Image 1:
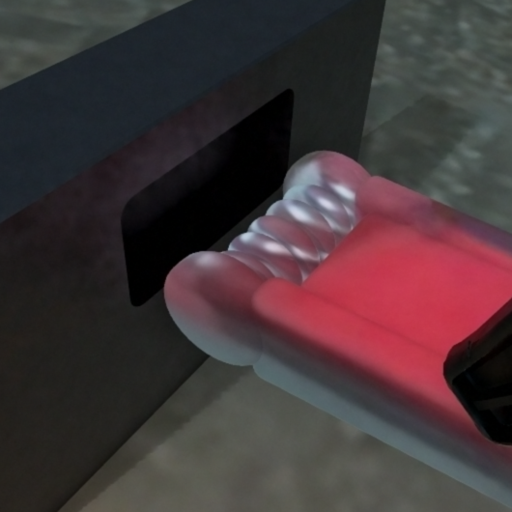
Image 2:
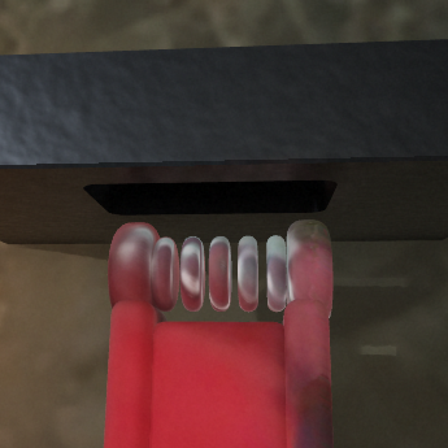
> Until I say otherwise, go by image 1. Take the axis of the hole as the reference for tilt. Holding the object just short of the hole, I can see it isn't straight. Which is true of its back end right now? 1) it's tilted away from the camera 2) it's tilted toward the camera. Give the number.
2

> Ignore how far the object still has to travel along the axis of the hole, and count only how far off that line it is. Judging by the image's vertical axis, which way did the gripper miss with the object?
Down

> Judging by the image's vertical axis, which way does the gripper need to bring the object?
Up

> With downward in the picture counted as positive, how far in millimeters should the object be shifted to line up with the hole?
-4 mm

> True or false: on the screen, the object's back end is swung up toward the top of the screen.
True

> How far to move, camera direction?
7 mm toward the camera.
